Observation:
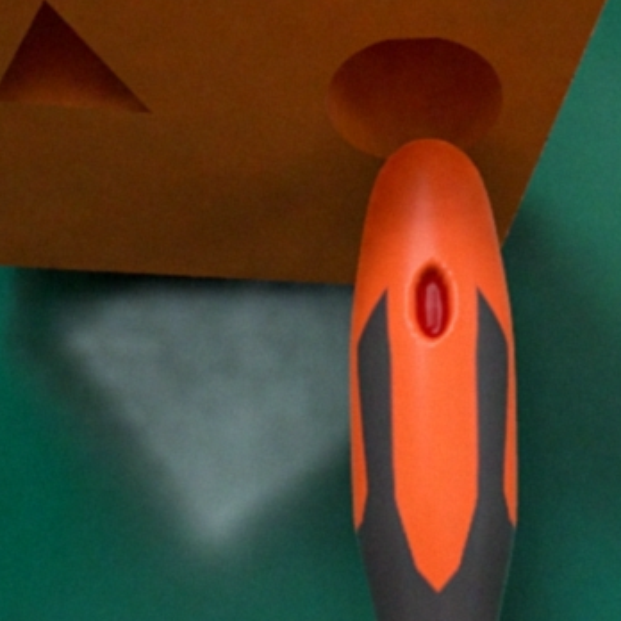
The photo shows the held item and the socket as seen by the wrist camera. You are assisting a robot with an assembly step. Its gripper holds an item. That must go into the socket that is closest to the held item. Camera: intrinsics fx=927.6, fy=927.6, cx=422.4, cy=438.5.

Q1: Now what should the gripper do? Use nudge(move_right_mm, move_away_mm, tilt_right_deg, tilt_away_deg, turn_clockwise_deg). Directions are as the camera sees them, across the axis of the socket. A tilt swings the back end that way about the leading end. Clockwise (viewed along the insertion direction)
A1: nudge(-1.7, -4.9, 1, -9, 0)
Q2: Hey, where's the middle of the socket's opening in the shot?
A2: x=414, y=104
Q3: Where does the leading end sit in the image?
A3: x=427, y=146
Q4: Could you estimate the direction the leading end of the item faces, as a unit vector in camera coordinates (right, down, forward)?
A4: [-0.02, -0.97, 0.23]
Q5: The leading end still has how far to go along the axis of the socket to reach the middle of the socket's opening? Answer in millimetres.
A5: 4.2 mm
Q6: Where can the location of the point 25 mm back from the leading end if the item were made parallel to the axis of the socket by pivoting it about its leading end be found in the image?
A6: x=434, y=283
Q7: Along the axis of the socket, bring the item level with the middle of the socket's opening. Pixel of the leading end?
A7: x=426, y=125
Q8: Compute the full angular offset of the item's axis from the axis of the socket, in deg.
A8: 9
